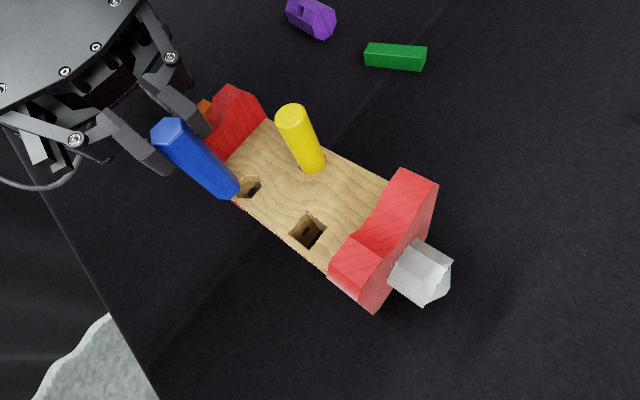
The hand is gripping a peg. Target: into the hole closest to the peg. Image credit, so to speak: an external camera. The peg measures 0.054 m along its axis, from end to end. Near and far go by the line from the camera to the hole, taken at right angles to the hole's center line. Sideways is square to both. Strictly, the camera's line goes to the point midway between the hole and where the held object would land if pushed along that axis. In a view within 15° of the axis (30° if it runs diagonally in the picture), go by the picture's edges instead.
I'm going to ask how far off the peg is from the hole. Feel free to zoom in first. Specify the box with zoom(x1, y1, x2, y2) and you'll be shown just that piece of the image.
zoom(120, 100, 290, 270)
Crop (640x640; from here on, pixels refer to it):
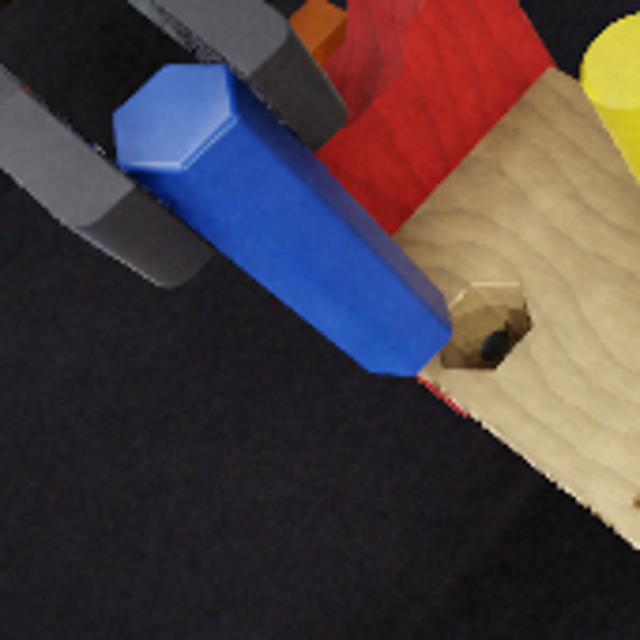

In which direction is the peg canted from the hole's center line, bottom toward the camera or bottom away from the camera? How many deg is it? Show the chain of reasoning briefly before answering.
If it were straight, the peg would be seen about 44° from end-on
It's seen about 39° from end-on
Its upper end leans 44 - 39 = 5° toward the camera, so its bottom points away from the camera
Answer: away, 5°

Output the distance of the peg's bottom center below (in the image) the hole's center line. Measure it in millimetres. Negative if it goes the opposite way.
+8.6

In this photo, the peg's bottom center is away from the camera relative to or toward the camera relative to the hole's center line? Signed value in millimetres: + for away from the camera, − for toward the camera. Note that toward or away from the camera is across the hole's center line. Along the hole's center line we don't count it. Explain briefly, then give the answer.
Bottom at (407, 333), hole at (481, 326)
Gap along the axis ≈ 7.0 mm
Pushed straight in, it lands at (430, 353)
Its miss has a component of 16.9 px away from the camera
Scale that way ≈ 4.73 px/mm
Offset = 16.9 / 4.73 = 3.6 mm
Answer: +3.6
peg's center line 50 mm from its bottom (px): (195, 135)
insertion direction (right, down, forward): [0.26, 0.43, 0.86]
